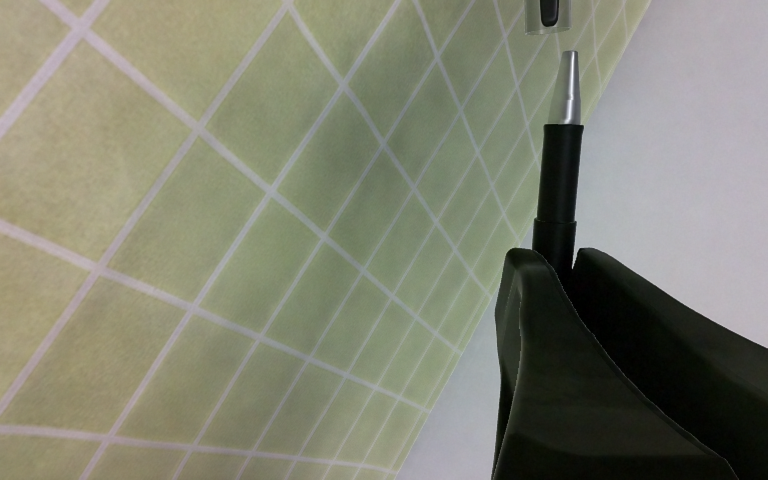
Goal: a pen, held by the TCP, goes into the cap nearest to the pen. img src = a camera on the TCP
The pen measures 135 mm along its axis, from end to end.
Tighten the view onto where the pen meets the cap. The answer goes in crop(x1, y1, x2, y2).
crop(470, 0, 680, 210)
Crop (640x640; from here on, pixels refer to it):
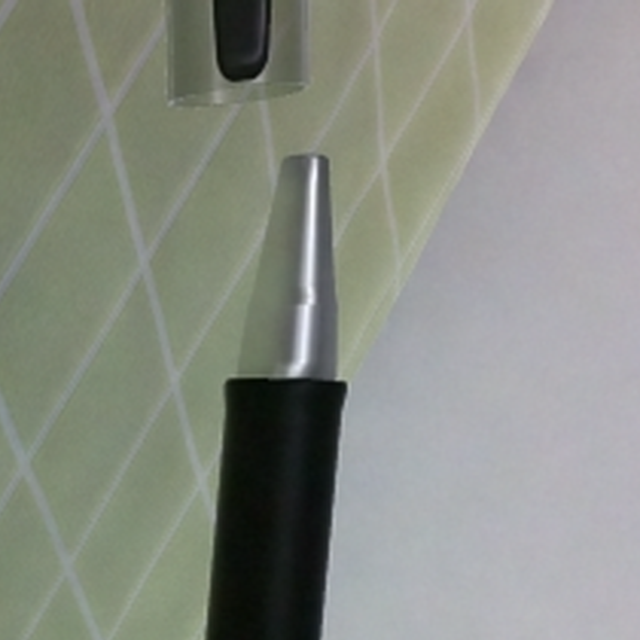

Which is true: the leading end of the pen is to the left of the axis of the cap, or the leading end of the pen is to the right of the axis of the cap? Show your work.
Leading end at (305, 156), cap at (238, 95)
Gap along the axis ≈ 4.6 mm
Pushed straight in, it lands at (305, 87)
Its miss has a component of 67.6 px to the right
Scale that way ≈ 15.11 px/mm
Offset = 67.6 / 15.11 = 4.5 mm
Answer: Right

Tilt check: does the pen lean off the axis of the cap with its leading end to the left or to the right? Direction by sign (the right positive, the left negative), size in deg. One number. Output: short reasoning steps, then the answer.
Leading end at (305, 156)
30 mm back along its center line: (267, 581)
If it were straight, that would be at (307, 578)
The difference has a component of 40.5 px to the left
At about 14.19 px/mm, that's 40.5 / 14.19 = 2.9 mm
Its tail end leans asin(2.9 / 30) = 6° that way, so its leading end points to the right
Answer: 6

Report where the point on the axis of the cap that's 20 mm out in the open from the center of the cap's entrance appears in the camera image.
(242, 384)

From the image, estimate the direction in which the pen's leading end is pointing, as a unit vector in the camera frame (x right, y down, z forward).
[0.02, -0.98, -0.20]
